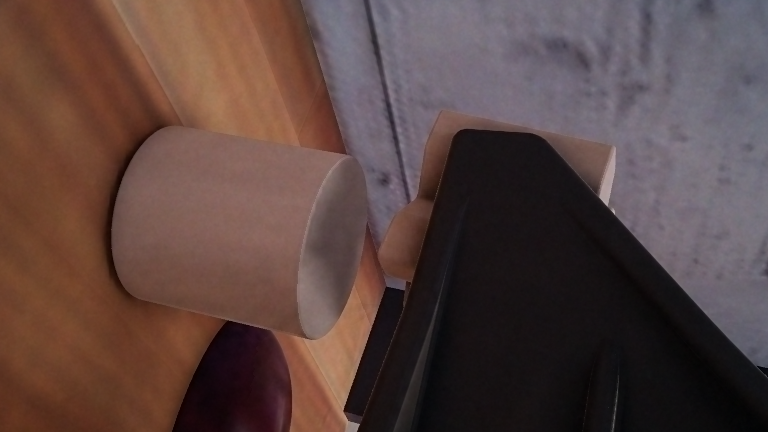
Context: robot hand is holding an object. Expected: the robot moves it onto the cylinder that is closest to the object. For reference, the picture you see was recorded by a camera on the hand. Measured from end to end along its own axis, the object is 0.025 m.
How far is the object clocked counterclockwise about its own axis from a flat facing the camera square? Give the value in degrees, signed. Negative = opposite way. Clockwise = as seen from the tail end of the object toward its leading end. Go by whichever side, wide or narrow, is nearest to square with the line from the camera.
-24

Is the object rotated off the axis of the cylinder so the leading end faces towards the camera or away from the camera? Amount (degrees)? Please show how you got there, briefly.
If it were straight, the object would be seen about 77° from end-on
It's seen about 71° from end-on
Its tail end leans 77 - 71 = 6° towards the camera, so its leading end points away from the camera
Answer: Away, 6 deg

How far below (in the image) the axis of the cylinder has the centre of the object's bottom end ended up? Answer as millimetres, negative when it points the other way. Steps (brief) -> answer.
Leading end at (425, 219), cylinder at (337, 248)
Gap along the axis ≈ 12.1 mm
Pushed straight on, it lands at (349, 205)
Its miss has a component of 45.0 px up in the image
Scale that way ≈ 6.59 px/mm
Offset = 45.0 / 6.59 = 6.8 mm
Answer: -6.8

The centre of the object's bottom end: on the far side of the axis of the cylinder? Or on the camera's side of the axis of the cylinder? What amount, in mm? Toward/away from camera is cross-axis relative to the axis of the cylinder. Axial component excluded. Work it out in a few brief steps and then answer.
Leading end at (425, 219), cylinder at (337, 248)
Gap along the axis ≈ 12.1 mm
Pushed straight on, it lands at (349, 205)
Its miss has a component of 3.7 px away from the camera
Scale that way ≈ 2.04 px/mm
Offset = 3.7 / 2.04 = 1.8 mm
Answer: Far side, 1.8 mm

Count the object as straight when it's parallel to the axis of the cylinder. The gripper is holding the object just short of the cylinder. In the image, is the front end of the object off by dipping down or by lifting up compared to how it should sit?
up

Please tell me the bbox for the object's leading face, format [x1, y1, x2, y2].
[374, 104, 465, 324]

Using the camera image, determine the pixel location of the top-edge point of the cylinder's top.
(355, 155)

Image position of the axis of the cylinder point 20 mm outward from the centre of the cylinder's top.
(466, 274)

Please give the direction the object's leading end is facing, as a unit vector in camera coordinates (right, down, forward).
[-0.90, -0.24, 0.37]
